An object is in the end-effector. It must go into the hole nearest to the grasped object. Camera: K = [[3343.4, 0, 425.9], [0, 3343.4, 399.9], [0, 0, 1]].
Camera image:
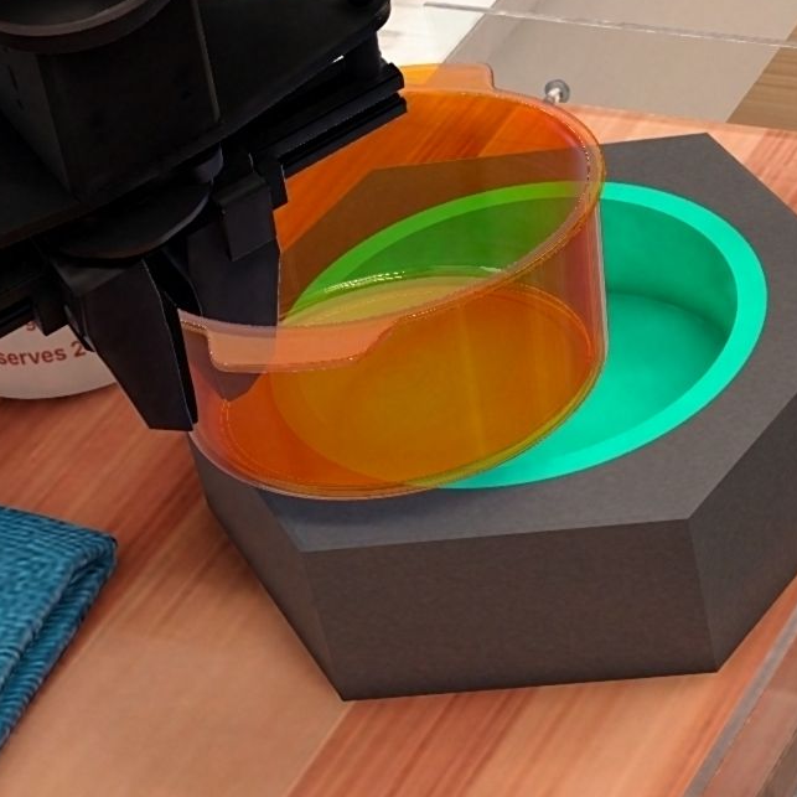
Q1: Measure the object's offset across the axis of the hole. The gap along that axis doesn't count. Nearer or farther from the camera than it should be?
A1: nearer
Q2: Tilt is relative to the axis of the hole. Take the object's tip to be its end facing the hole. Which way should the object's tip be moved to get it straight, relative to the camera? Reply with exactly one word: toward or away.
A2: away
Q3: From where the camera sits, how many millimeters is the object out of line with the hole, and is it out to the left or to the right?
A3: 23.6 mm, to the left
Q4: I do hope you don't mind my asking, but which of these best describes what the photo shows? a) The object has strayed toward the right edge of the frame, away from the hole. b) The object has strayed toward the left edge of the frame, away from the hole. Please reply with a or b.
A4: b
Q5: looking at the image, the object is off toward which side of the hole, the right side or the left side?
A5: the left side
